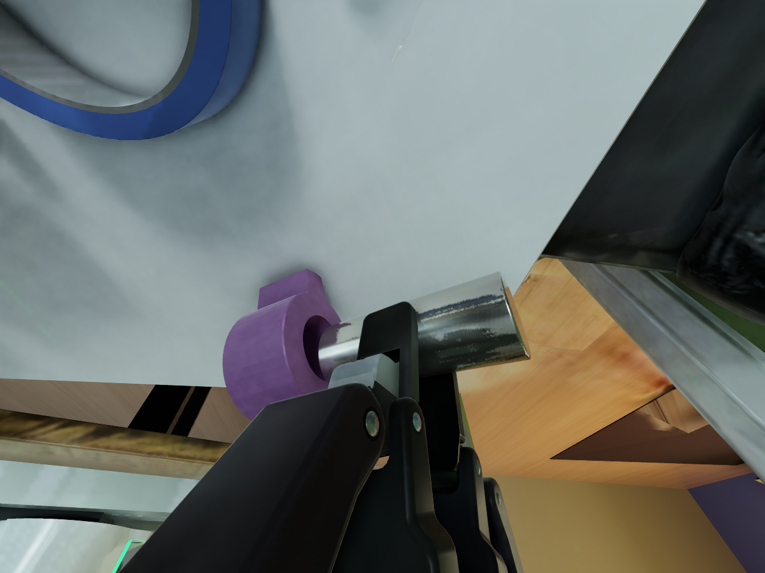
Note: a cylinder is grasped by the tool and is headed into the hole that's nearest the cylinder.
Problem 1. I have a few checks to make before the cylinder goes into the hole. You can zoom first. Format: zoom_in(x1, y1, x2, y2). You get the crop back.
zoom_in(240, 180, 570, 510)
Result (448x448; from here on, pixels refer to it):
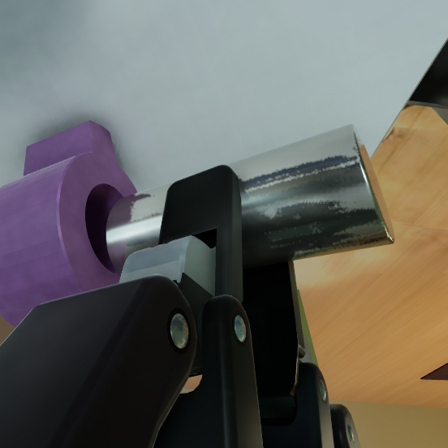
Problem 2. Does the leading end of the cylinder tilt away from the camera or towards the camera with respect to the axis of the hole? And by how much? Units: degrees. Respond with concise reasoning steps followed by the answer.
If it were straight, the cylinder would be seen about 62° from end-on
It's seen about 50° from end-on
Its back end leans 62 - 50 = 12° towards the camera, so its leading end points away from the camera
Answer: 12° away
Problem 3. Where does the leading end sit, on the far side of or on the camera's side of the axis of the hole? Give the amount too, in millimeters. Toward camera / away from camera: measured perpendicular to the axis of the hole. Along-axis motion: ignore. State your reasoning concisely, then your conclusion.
Leading end at [136, 239], hole at [114, 227]
Gap along the axis ≈ 8.4 mm
Pushed straight in, it lands at [117, 245]
Its miss has a component of 1.4 px towards the camera
Scale that way ≈ 1.43 px/mm
Offset = 1.4 / 1.43 = 1.0 mm
Answer: 1.0 mm to the camera's side
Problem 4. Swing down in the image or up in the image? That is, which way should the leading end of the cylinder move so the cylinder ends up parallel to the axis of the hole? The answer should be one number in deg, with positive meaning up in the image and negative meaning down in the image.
-2
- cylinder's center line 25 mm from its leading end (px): [193, 225]
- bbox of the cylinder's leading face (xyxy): [104, 196, 163, 285]
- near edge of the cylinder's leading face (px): [105, 249]
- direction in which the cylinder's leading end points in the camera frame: [-0.83, 0.31, 0.46]
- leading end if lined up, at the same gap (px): [133, 220]
